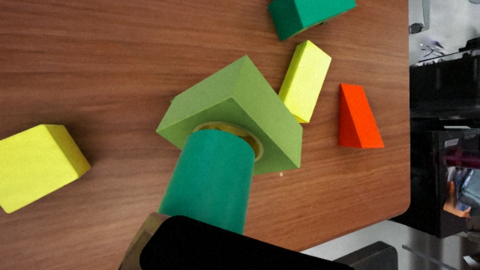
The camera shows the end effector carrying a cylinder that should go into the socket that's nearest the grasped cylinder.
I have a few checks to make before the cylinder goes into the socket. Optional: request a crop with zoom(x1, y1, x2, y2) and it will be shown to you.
zoom(130, 10, 330, 210)
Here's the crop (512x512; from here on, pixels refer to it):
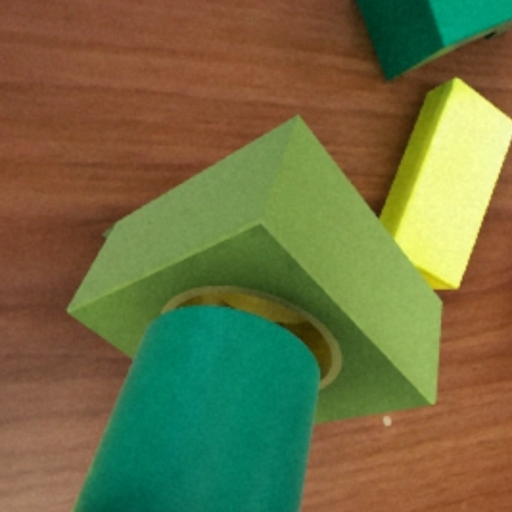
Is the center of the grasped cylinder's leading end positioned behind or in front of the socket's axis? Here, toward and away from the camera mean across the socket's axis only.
in front
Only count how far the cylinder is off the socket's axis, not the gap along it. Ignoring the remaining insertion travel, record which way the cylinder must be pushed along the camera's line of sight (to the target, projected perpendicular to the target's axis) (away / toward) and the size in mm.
Away, 7.0 mm
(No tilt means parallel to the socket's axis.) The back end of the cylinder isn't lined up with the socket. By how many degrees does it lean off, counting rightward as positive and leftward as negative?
+2°
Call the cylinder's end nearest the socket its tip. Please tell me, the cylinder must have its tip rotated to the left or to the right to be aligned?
To the right.
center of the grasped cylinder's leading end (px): [231, 360]
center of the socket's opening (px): [249, 347]
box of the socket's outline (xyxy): [168, 293, 332, 392]
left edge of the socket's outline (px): [168, 322]
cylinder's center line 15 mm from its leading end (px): [208, 443]
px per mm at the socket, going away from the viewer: 2.9
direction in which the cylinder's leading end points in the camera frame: [0.18, -0.78, 0.60]
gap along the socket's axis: 7.8 mm
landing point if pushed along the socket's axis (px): [244, 323]
